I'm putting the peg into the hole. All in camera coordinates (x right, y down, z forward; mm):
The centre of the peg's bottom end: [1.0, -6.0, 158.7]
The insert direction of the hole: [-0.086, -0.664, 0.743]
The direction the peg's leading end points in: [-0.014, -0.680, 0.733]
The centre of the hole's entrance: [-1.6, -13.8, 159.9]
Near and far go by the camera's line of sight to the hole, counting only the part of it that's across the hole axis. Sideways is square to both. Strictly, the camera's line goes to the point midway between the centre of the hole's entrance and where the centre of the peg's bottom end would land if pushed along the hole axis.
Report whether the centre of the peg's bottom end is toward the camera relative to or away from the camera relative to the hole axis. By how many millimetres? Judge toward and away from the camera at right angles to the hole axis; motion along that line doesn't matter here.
5.2 mm away

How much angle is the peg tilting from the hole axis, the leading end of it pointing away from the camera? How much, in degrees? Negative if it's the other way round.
-1

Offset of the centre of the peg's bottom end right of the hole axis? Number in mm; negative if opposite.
1.5

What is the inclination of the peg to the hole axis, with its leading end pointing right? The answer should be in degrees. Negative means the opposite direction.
4
